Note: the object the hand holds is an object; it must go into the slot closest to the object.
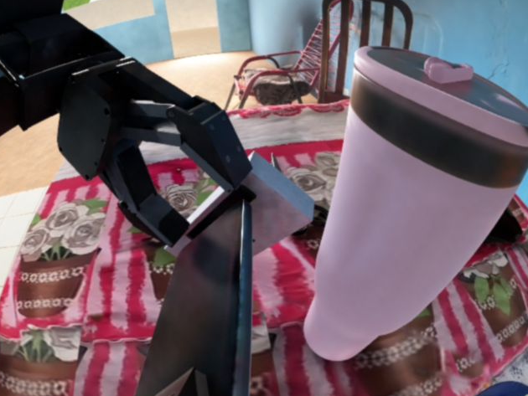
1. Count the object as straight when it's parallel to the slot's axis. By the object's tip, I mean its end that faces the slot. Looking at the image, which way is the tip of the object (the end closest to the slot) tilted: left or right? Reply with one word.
left
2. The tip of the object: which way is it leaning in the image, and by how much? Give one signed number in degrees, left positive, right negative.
8.1°
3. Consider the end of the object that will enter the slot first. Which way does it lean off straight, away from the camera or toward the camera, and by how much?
Away from the camera, 16.6°
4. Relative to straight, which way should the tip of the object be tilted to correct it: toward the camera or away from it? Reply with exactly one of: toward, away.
toward
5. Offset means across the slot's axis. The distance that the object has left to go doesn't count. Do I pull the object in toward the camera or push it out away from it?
Push it out away from the camera, 2.3 mm.
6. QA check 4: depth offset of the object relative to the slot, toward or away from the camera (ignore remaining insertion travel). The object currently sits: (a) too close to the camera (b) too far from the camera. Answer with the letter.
a
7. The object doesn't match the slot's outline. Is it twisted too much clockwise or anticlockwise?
clockwise
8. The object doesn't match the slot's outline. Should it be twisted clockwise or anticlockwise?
anticlockwise
